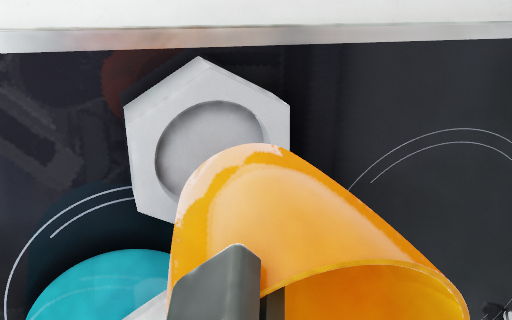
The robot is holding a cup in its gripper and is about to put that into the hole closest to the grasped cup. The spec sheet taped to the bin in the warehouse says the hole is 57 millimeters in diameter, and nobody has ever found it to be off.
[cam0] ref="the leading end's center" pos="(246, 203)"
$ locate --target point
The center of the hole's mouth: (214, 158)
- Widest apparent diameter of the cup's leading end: 140 px
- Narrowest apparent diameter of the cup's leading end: 111 px
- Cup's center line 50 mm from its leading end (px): (290, 301)
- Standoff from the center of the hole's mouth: 65.3 mm
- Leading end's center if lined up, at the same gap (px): (255, 219)
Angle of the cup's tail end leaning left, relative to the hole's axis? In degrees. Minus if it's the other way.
+1
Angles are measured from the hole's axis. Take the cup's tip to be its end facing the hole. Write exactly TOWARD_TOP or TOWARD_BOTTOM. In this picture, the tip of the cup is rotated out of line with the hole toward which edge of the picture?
TOWARD_TOP
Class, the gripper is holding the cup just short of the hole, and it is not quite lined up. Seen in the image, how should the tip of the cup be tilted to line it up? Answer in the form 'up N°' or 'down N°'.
down 10°
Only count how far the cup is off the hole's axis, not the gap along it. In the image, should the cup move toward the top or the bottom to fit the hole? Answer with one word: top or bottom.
bottom
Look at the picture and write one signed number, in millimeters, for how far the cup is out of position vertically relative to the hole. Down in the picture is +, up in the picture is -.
-7.0 mm
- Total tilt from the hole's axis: 10°
